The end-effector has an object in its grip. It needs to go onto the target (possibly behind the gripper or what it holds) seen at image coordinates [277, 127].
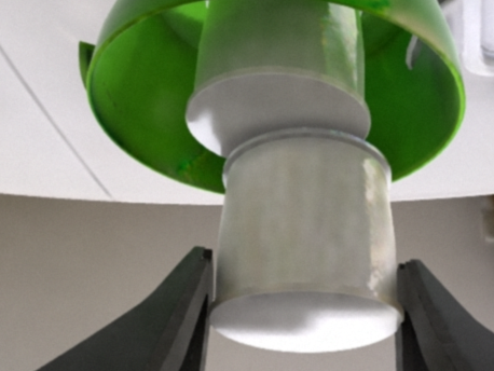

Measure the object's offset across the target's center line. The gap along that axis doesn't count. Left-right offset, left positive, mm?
-8.7 mm
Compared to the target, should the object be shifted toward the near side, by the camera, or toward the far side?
Toward the near side, 21.4 mm.
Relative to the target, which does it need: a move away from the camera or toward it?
toward
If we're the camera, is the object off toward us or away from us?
away from us
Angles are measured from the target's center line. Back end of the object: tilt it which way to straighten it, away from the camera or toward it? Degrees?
Away from the camera, 7°
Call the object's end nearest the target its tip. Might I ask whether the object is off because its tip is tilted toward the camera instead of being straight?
No
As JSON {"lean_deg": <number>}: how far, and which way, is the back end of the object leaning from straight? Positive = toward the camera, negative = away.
{"lean_deg": 7}
